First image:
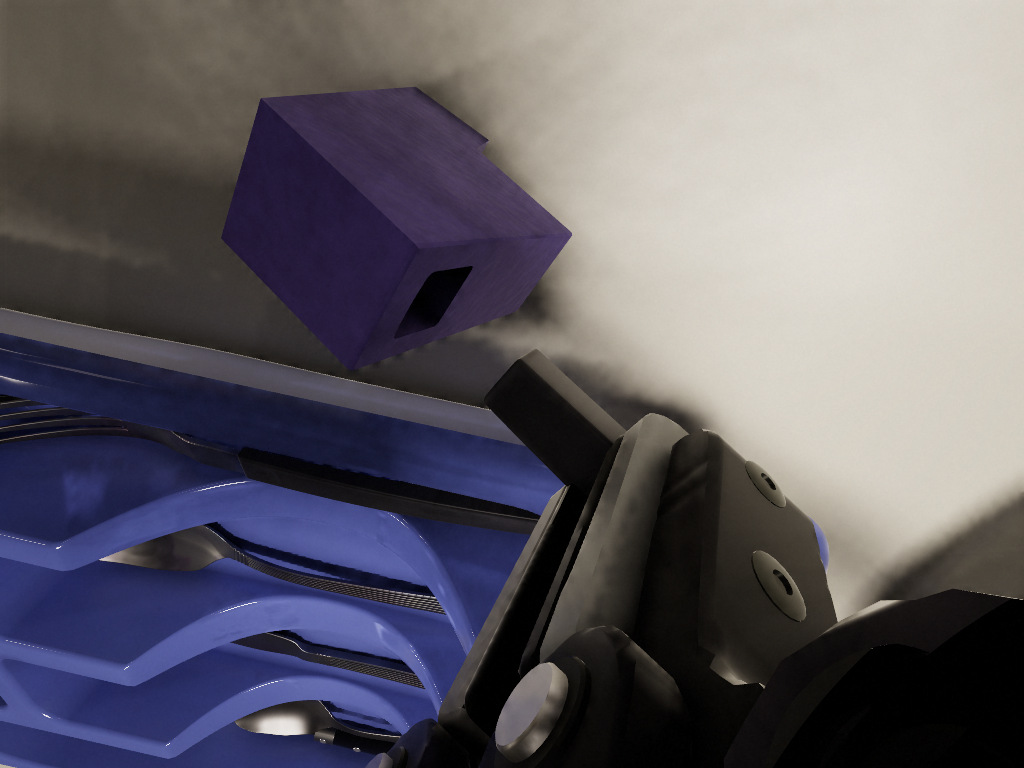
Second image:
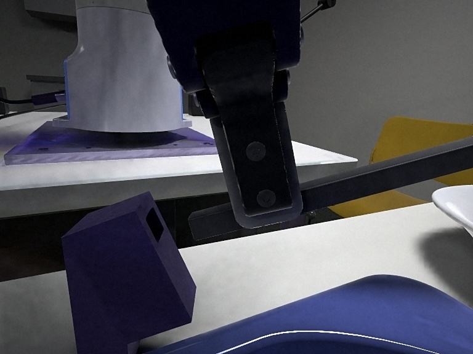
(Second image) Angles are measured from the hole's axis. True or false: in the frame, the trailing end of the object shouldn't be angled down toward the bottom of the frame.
True
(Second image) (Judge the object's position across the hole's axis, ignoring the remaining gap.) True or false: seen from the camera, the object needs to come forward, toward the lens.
False
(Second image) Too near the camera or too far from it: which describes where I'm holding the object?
Too near the camera.
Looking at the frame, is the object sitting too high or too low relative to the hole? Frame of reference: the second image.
Too low
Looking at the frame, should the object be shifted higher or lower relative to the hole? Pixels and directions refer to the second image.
Higher
